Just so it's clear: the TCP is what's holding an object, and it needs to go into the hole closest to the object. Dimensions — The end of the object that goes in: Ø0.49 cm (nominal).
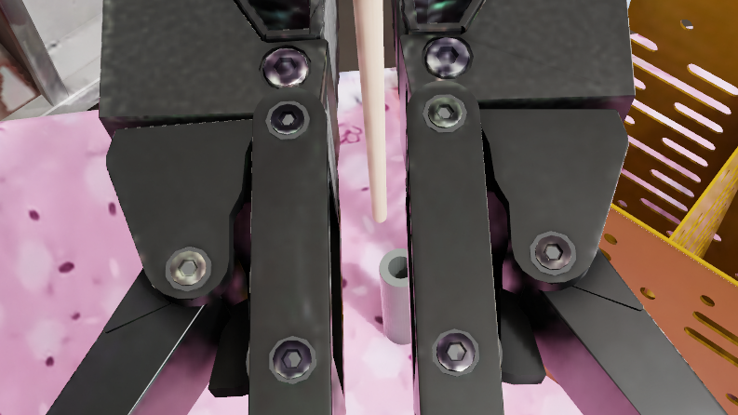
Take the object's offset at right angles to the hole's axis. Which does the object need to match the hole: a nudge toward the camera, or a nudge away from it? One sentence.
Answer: It needs a nudge away from the camera.
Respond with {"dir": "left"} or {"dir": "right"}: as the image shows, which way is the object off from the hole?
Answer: {"dir": "left"}
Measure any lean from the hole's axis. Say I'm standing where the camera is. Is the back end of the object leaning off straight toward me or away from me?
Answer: Toward
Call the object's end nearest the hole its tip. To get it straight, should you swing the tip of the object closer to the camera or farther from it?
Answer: closer
